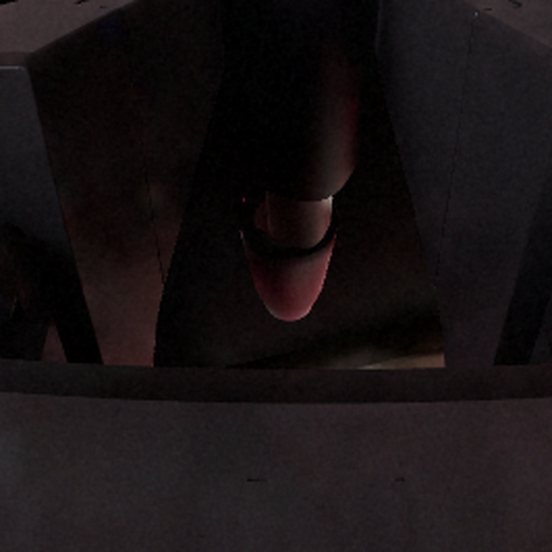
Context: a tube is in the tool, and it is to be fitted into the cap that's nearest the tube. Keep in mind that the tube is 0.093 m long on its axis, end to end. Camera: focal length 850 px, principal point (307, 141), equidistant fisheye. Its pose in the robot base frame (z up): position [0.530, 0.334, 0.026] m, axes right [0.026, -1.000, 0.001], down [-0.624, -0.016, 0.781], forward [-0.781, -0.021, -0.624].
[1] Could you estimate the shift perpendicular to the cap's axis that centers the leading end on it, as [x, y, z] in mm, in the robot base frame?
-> [0.0, 2.1, -3.1]

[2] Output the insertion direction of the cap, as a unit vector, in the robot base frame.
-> [-1.00, 0.00, 0.00]

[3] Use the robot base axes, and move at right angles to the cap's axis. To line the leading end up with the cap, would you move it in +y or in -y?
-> +y

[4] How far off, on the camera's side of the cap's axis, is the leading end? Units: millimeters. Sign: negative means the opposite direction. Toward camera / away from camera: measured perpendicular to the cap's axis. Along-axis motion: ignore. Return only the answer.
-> +3.1

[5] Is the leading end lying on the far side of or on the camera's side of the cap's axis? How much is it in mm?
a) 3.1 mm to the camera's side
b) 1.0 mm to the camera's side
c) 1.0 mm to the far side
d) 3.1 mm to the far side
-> a

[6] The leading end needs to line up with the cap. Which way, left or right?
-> Left

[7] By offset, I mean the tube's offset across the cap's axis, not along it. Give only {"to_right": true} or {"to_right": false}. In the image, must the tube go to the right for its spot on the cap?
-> {"to_right": false}

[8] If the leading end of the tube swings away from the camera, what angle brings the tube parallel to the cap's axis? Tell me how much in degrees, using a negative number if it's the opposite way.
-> +5

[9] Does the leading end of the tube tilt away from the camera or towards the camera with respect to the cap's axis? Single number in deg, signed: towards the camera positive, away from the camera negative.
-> +5

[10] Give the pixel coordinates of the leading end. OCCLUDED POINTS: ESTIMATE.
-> (299, 226)

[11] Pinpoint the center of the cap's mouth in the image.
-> (288, 216)

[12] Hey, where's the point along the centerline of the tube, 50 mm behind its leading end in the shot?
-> (299, 16)

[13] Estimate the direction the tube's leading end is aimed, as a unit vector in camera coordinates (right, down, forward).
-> [-0.01, 0.68, 0.73]

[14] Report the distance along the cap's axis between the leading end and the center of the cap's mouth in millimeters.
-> 1.3 mm

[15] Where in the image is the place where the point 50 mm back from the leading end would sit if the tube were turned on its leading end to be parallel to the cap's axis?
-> (305, 34)

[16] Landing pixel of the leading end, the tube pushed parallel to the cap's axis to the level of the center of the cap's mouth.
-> (299, 230)

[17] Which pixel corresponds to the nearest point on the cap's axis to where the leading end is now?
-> (288, 212)
